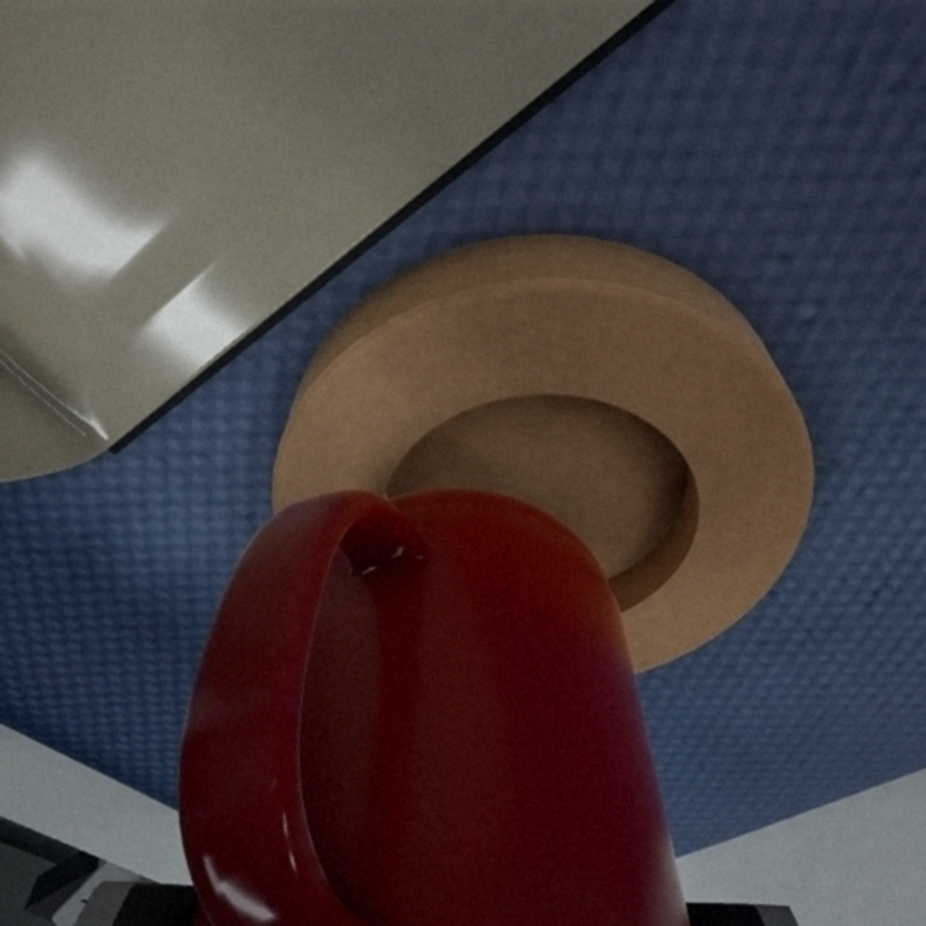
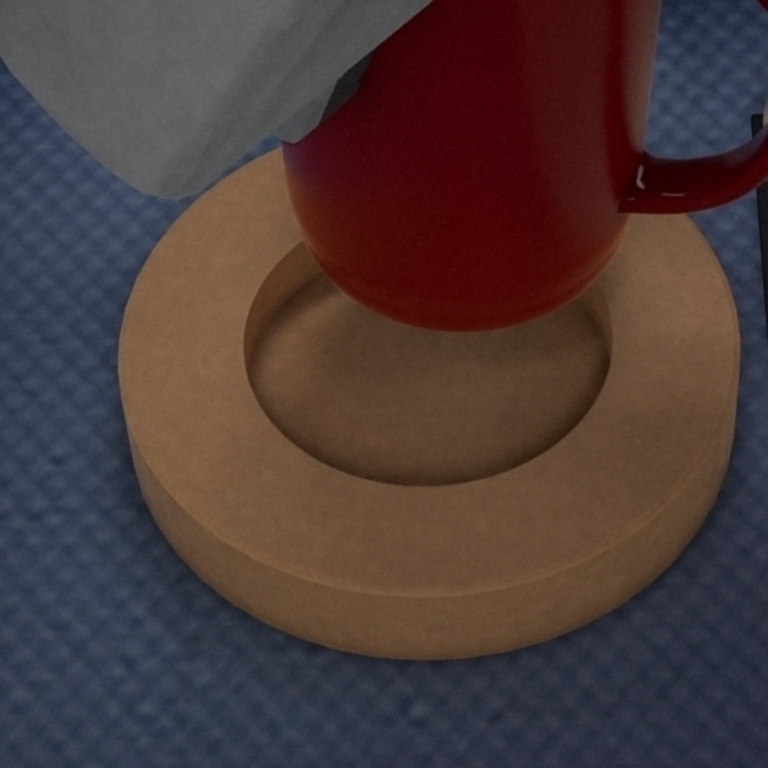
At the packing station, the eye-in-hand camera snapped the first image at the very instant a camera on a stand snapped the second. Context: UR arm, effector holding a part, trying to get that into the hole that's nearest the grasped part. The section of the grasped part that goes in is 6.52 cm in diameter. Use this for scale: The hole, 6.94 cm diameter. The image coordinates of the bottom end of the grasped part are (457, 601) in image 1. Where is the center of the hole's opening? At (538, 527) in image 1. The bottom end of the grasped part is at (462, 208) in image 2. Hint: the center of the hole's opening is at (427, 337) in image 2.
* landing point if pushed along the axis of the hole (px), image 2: (464, 268)
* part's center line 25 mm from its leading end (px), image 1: (453, 701)

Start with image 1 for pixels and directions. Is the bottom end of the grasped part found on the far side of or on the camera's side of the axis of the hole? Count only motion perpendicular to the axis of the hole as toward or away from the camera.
far side

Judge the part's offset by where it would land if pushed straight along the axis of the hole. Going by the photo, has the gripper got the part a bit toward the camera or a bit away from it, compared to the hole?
A bit away from the camera, 4.7 mm.

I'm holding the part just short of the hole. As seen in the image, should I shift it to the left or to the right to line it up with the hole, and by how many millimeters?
To the right, 17.8 mm

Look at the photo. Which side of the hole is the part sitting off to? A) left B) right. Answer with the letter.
A
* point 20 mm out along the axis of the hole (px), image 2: (424, 268)

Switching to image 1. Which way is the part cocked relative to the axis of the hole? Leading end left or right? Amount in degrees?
0°
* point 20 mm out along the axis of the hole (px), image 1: (544, 594)
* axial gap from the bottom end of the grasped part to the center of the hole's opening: 17.2 mm
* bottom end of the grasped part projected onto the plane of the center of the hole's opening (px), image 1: (458, 544)

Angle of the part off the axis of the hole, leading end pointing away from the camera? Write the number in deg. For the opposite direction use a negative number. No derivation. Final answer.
+2

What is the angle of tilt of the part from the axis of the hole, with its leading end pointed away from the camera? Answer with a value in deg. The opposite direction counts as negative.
+2
